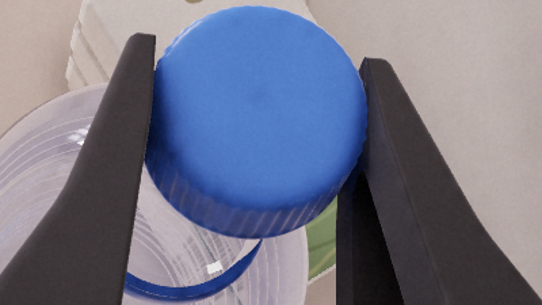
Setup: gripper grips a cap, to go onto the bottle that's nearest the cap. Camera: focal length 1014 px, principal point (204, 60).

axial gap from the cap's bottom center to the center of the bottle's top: 6 mm
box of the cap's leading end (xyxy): [139, 38, 349, 240]
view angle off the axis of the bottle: 18 deg

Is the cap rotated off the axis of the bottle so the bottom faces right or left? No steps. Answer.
right

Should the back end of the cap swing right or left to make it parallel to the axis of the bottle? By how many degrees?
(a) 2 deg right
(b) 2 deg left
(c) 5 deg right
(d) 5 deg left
c

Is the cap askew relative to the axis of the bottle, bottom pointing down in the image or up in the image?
down

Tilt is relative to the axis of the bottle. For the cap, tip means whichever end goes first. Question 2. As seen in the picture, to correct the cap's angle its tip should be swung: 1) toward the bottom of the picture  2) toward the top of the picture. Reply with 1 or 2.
2

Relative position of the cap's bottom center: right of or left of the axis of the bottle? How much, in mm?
right, 7 mm

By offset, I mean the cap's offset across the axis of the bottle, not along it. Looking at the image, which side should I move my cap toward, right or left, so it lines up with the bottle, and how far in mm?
Left, 7 mm
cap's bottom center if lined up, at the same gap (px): (196, 172)
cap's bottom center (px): (245, 135)
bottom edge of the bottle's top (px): (187, 275)
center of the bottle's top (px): (188, 182)
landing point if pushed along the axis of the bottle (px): (236, 146)

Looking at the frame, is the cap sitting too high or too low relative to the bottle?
Too high

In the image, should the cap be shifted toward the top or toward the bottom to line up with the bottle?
Toward the bottom
